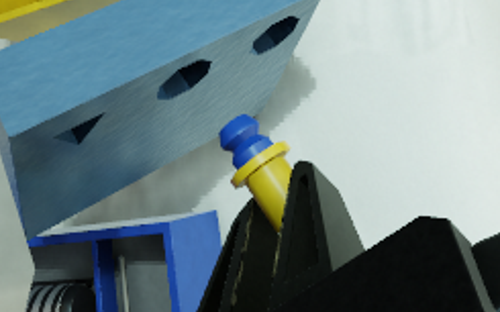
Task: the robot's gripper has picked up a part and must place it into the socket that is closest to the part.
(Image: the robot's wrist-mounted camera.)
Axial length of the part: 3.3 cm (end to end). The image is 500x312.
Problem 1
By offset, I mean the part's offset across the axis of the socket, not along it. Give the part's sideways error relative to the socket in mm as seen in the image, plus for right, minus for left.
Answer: +5.0 mm
